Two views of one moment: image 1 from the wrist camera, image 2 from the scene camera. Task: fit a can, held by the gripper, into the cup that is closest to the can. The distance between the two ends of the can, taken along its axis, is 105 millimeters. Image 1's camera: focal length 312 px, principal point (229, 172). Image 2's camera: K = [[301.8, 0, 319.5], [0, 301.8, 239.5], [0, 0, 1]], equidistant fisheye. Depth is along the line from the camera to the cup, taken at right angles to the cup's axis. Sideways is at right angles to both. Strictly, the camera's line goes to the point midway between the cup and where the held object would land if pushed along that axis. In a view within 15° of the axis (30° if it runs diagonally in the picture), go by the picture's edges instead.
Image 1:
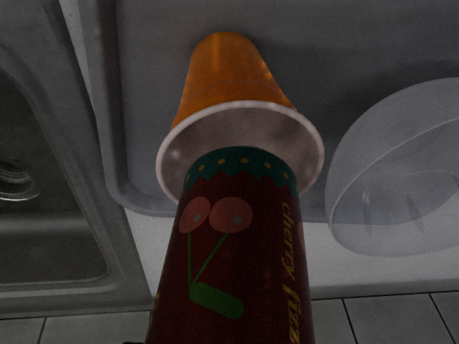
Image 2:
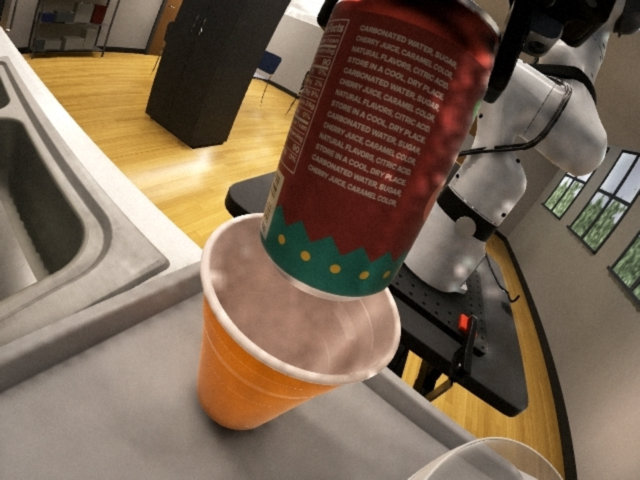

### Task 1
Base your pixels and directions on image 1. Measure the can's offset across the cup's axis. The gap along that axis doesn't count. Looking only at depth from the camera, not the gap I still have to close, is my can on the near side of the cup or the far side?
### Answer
It's on the near side.
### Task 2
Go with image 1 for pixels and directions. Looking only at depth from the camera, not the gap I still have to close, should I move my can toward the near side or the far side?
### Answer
Toward the far side.
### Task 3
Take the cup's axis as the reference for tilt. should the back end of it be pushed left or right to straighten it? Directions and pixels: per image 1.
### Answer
right
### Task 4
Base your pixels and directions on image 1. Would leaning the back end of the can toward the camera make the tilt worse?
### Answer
Yes
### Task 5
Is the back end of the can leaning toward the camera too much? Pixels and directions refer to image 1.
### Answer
Yes
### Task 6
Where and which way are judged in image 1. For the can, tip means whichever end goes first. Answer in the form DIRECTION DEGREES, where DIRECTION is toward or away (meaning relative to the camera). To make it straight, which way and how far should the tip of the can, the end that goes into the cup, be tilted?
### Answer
toward 2.7
